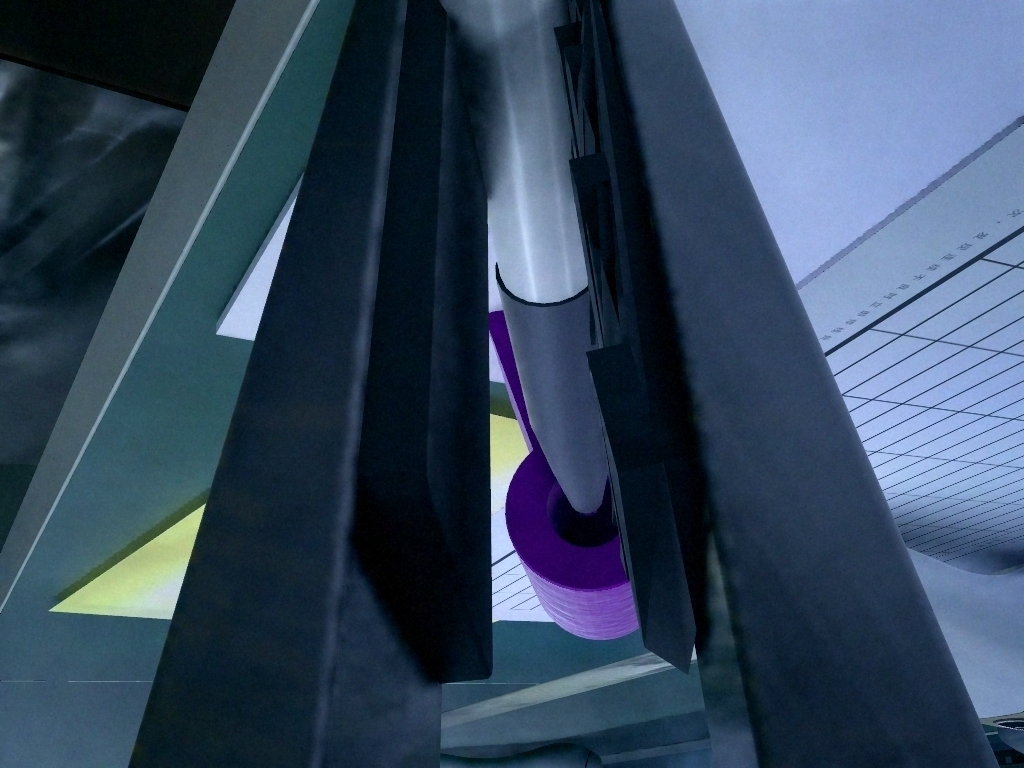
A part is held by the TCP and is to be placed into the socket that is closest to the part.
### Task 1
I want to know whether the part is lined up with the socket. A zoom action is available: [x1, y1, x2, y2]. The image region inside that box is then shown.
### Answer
[490, 310, 750, 570]
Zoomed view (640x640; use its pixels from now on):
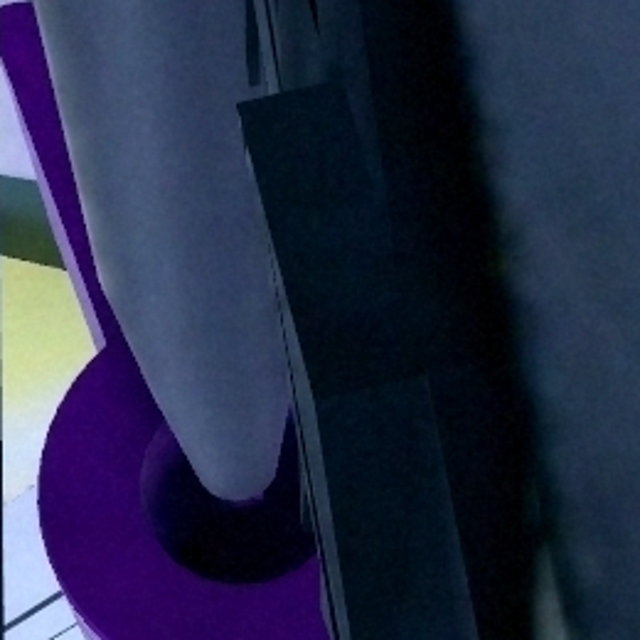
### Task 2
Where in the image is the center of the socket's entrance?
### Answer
(241, 483)
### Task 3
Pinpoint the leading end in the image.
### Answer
(237, 466)
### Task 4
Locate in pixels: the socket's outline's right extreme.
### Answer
(343, 466)
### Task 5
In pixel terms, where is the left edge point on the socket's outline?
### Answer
(139, 500)
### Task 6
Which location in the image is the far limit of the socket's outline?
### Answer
(224, 387)
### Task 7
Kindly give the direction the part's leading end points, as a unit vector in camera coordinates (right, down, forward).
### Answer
[0.14, 0.57, 0.81]
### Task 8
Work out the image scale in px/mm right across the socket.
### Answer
17.3
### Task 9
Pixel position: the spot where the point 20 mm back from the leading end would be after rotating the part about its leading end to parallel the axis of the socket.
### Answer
(216, 347)
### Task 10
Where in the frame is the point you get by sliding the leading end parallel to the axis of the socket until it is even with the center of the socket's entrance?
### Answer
(239, 480)
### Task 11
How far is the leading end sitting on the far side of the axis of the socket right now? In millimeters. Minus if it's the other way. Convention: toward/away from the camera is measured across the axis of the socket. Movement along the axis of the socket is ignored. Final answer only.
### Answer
0
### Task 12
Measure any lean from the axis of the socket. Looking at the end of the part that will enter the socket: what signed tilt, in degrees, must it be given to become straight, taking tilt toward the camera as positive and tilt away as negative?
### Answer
-11.3°
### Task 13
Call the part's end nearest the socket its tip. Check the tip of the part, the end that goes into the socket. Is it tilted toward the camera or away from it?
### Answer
Toward the camera
